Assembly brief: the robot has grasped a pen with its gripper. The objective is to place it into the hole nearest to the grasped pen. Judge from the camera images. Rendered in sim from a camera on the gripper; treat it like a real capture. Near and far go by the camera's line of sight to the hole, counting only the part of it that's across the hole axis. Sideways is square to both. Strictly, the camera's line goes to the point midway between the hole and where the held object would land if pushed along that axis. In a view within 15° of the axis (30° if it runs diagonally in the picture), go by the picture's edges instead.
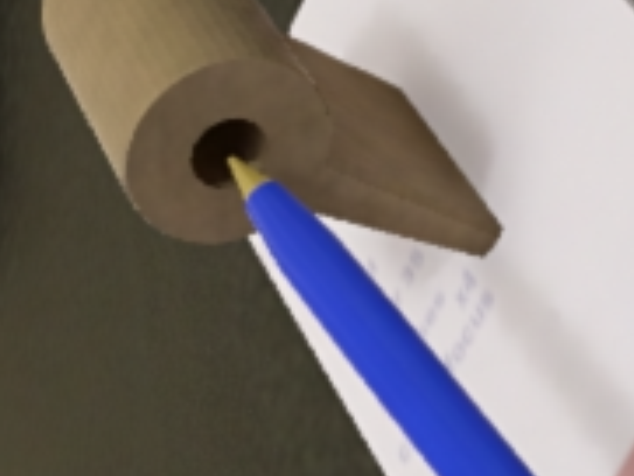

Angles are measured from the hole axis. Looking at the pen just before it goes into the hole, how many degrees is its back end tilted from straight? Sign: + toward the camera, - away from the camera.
-5°
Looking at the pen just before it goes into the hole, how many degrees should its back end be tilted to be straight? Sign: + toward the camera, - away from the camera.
+5°
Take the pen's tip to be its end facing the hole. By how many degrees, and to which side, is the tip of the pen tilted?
5° to the left
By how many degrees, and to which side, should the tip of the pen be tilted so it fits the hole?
5° to the right
